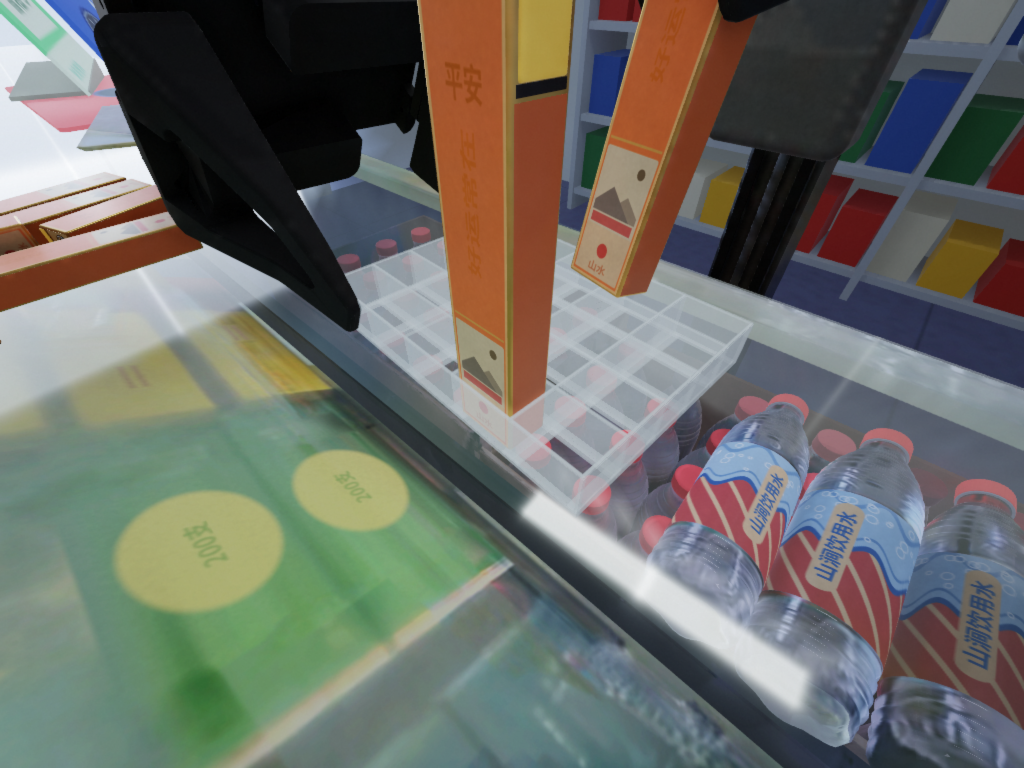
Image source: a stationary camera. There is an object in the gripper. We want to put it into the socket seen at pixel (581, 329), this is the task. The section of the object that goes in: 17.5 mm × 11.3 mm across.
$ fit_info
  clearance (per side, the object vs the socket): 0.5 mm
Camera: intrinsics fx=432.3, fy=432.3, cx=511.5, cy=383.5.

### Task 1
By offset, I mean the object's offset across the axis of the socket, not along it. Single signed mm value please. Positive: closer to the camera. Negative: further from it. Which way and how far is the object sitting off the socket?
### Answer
-7.9

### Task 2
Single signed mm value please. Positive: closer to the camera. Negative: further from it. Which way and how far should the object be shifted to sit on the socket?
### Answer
7.9
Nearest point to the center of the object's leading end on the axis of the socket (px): (586, 295)
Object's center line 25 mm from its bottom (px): (642, 175)
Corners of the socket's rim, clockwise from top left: (538, 324), (570, 305), (626, 334), (594, 357)

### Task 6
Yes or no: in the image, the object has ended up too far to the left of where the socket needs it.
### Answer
No

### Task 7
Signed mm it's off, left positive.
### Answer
-4.5 mm
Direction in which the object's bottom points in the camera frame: [-0.18, 0.79, 0.59]

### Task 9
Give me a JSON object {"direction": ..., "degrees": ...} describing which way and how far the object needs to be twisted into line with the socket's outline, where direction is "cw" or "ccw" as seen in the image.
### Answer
{"direction": "ccw", "degrees": 9.1}
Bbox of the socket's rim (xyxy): [538, 305, 626, 357]

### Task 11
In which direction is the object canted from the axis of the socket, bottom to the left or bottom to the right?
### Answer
Left
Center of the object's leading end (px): (607, 280)

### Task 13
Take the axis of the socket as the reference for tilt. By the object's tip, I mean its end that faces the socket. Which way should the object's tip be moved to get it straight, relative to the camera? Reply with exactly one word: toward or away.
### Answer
away
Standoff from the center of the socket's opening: 10.1 mm
